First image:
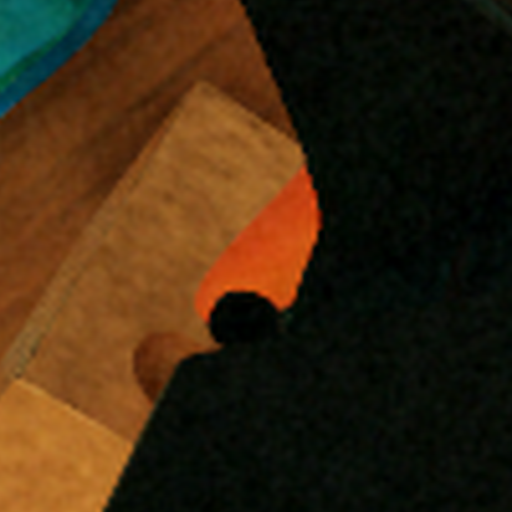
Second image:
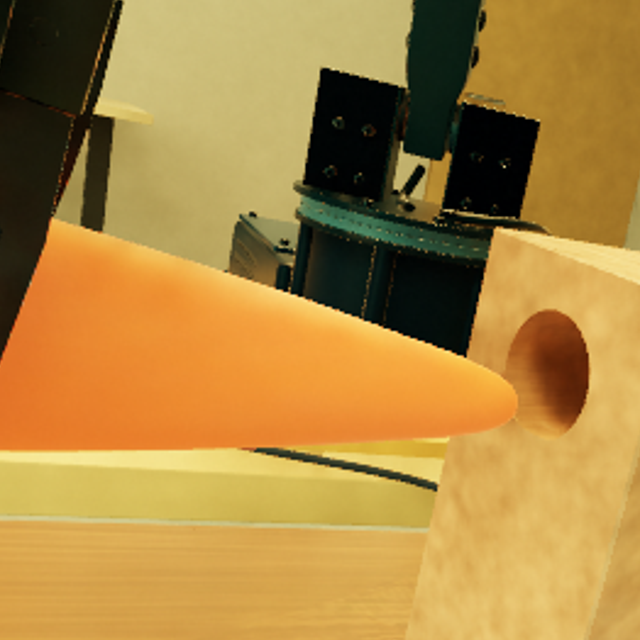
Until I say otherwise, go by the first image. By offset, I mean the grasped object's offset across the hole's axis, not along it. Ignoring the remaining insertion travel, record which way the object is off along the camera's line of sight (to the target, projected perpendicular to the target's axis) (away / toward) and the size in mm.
Away, 2.3 mm

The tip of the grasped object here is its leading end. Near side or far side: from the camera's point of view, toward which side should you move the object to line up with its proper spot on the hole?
Near side

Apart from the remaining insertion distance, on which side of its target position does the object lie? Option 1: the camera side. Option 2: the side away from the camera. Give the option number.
2

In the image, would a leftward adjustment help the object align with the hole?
No

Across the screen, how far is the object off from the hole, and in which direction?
5.1 mm to the left

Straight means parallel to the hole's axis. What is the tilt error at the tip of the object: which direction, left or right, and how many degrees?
Left, 14°

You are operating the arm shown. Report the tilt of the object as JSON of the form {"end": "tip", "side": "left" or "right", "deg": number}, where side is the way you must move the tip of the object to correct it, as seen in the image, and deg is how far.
{"end": "tip", "side": "right", "deg": 14}
